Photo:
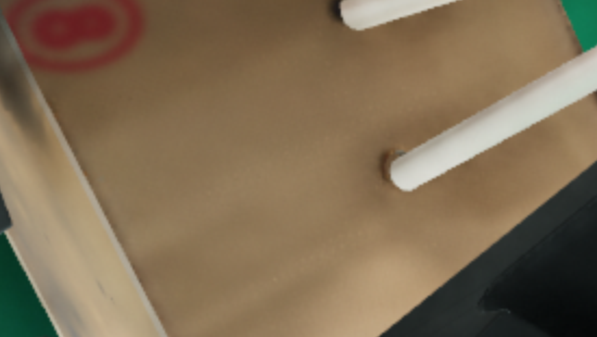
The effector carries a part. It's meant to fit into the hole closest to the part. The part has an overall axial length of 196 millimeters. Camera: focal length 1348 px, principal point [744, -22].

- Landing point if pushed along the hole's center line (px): [389, 176]
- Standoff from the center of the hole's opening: 4.3 mm

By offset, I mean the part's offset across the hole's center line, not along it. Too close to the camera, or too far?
Too close.

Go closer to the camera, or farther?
Farther.

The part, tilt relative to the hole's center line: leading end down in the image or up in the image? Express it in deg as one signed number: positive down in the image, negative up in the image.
15

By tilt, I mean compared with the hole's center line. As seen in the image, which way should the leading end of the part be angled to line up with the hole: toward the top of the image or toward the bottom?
top
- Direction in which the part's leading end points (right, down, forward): [-0.72, 0.40, 0.56]

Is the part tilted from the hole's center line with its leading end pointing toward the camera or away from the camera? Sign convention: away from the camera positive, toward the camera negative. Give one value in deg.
-15

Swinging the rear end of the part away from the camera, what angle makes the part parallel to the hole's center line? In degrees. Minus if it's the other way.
-15
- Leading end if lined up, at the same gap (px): [412, 165]
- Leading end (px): [401, 175]
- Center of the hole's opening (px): [400, 166]
